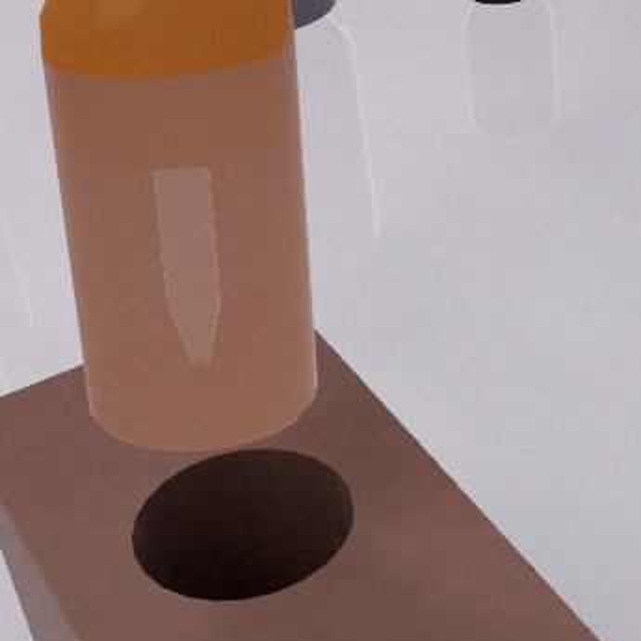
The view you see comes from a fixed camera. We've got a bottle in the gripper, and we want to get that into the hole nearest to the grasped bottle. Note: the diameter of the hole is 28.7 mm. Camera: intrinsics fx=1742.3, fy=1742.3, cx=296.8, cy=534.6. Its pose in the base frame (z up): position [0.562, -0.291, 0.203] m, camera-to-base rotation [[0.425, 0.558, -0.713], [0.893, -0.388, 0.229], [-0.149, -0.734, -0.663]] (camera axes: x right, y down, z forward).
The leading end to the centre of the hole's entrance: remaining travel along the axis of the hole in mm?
18.8 mm
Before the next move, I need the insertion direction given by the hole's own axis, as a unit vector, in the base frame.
[0.00, 0.00, -1.00]
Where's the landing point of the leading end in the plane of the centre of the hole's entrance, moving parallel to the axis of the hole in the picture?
(231,518)
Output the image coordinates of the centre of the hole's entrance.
(242,521)
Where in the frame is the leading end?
(204,403)
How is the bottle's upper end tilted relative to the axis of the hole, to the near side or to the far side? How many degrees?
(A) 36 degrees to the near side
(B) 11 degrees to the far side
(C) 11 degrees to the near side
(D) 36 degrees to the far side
B
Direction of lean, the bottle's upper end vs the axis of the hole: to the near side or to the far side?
far side
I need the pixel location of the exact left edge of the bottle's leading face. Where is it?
(89,417)
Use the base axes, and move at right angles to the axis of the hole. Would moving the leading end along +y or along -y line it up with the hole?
+y
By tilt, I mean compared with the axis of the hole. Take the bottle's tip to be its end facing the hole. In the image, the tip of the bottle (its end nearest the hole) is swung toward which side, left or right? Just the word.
left
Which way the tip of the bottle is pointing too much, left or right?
It points too much to the left.
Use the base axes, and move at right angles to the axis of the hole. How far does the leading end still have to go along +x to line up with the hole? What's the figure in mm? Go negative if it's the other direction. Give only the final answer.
+1.4
